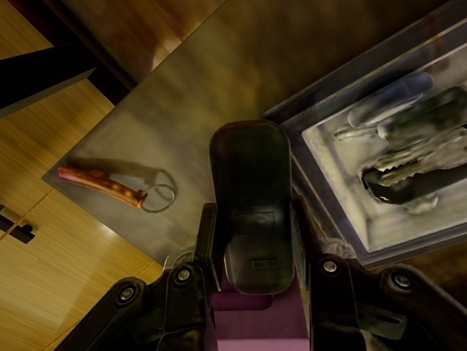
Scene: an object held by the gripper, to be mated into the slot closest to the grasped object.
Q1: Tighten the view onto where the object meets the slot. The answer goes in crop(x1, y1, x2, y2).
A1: crop(120, 70, 400, 350)
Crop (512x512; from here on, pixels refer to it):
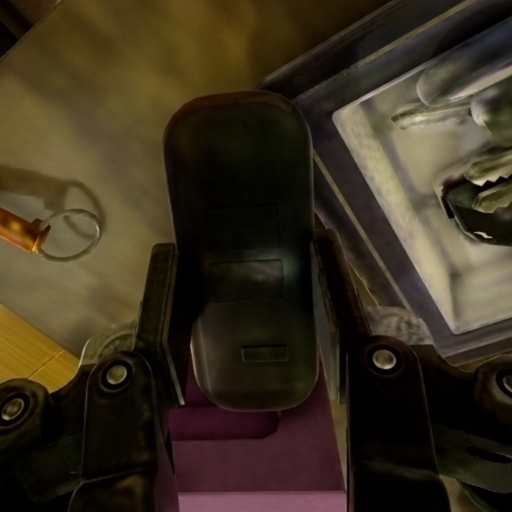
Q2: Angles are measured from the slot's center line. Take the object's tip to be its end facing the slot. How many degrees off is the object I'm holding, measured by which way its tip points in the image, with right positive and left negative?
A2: -2°
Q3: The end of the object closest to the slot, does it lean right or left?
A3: It leans left.
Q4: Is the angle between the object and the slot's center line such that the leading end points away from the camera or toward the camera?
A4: toward
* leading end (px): [259, 402]
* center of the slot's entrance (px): [212, 410]
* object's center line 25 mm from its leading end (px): [252, 335]
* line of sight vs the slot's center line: 31°
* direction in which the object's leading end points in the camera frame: [0.11, 0.93, 0.36]
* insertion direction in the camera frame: [0.13, 0.82, 0.56]
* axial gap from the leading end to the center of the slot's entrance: 2.4 mm
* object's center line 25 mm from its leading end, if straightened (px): [252, 350]
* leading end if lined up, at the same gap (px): [211, 405]
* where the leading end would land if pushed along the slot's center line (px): [259, 406]
